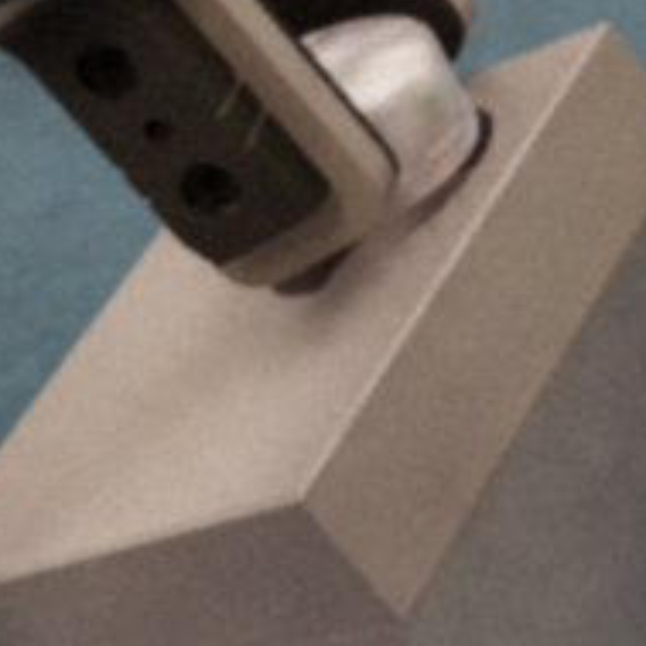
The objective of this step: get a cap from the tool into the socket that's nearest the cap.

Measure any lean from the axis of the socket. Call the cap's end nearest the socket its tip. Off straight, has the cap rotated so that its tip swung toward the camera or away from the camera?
Away from the camera
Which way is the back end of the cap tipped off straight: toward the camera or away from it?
The back end is tipped toward the camera.
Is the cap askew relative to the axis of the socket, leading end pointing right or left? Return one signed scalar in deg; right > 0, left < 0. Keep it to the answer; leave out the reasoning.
-12
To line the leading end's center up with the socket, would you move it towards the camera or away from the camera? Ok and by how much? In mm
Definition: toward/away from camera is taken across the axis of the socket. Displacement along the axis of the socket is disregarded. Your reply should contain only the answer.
away, 0.4 mm
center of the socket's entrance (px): [379, 201]
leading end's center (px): [360, 172]
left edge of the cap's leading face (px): [247, 232]
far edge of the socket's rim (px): [352, 167]
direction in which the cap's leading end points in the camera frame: [0.42, 0.81, 0.42]
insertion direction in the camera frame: [0.62, 0.73, 0.29]
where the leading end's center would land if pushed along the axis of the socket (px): [382, 200]
